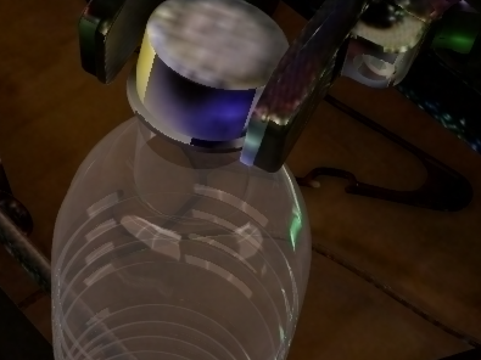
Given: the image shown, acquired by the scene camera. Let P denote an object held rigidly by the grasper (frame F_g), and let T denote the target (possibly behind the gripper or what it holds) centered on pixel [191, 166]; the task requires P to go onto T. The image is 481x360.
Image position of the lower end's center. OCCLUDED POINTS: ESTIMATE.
(200,100)
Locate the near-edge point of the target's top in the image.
(181,235)
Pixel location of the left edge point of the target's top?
(108,153)
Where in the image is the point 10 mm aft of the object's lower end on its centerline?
(211,65)
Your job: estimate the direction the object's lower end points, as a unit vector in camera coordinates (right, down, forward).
[-0.18, 0.69, 0.70]
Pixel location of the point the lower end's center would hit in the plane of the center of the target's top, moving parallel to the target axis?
(193,152)
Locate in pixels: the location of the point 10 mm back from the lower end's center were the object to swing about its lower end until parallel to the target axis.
(205,68)
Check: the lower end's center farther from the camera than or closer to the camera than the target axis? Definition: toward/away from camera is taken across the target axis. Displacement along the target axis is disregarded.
Farther
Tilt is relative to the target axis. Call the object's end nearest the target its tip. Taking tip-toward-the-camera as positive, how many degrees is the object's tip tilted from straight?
7 degrees
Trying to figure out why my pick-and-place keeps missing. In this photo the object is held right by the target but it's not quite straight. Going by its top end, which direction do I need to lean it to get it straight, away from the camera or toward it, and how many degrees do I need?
Toward the camera, 7°
